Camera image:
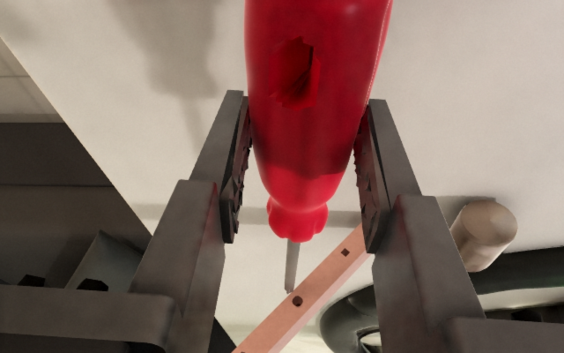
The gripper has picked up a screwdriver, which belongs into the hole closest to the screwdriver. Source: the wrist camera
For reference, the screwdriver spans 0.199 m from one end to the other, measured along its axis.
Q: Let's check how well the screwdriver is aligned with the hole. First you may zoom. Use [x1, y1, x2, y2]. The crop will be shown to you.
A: [240, 250, 340, 350]
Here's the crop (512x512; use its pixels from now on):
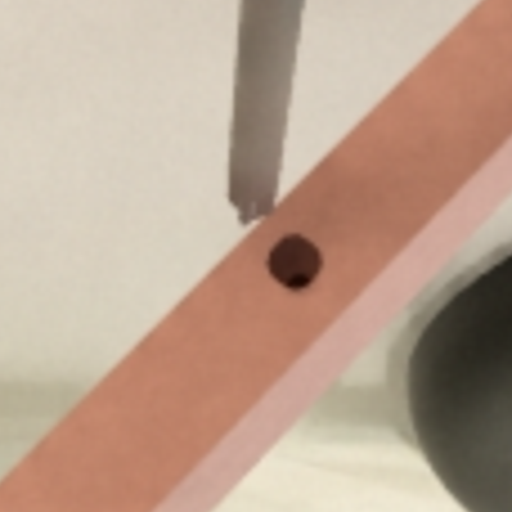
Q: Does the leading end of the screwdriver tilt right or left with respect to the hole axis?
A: Left
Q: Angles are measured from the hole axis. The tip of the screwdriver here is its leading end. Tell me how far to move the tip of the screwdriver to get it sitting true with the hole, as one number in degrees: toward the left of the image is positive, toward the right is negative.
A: -6°
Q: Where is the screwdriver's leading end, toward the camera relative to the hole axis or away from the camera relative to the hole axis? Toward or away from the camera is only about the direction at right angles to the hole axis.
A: Away
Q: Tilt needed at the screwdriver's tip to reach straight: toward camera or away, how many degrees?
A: Toward, 3°
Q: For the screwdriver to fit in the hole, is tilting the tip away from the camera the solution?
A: No
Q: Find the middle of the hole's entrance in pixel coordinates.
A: [294, 262]
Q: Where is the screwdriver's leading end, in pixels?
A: [249, 216]
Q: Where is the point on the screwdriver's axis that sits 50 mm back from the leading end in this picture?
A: [267, 56]
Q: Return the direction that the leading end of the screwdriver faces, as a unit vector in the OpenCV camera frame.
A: [-0.02, 0.56, 0.83]
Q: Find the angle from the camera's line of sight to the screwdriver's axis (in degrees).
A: 17°
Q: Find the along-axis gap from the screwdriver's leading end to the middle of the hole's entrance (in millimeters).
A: 6.3 mm
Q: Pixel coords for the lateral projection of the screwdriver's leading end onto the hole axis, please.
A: [291, 244]
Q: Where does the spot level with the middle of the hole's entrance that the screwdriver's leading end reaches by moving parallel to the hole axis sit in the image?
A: [252, 234]
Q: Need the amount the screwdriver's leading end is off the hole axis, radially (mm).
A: 6.0 mm
